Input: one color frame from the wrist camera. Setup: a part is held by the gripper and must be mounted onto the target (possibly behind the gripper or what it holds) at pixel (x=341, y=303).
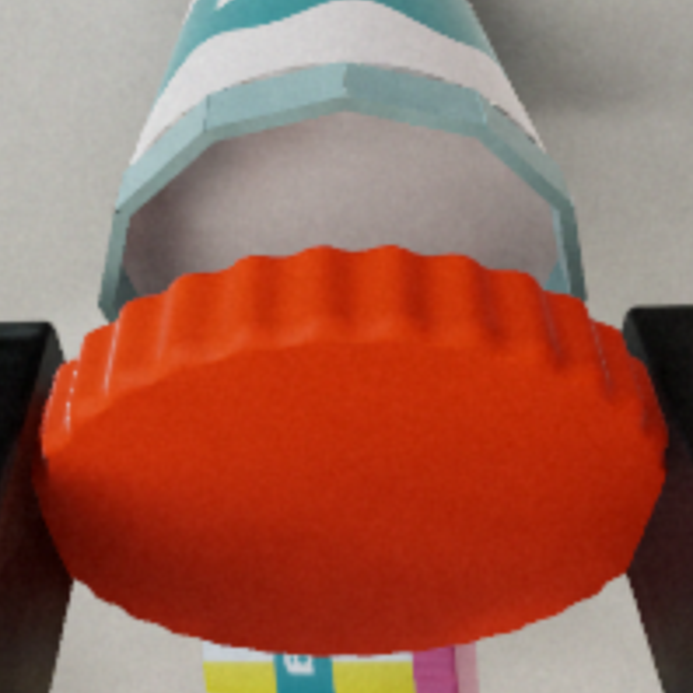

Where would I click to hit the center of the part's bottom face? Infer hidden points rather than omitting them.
(346, 446)

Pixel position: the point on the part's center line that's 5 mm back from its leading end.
(348, 499)

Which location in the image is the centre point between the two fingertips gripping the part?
(344, 360)

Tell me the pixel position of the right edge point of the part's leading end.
(648, 434)

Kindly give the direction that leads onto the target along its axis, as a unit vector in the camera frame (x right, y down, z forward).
[0.00, -0.59, 0.81]

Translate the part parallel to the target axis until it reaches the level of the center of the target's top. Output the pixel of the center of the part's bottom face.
(340, 342)

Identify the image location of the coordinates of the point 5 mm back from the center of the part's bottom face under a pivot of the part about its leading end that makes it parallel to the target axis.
(349, 497)

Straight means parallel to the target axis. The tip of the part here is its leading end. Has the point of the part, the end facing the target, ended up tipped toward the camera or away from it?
Toward the camera

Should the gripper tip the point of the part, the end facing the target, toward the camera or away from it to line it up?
Away from it

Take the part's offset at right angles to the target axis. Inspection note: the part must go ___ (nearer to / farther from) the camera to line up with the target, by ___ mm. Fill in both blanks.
Nearer to, 5.3 mm

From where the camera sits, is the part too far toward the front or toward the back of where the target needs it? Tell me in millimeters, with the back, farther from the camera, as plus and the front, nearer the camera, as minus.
+5.3 mm
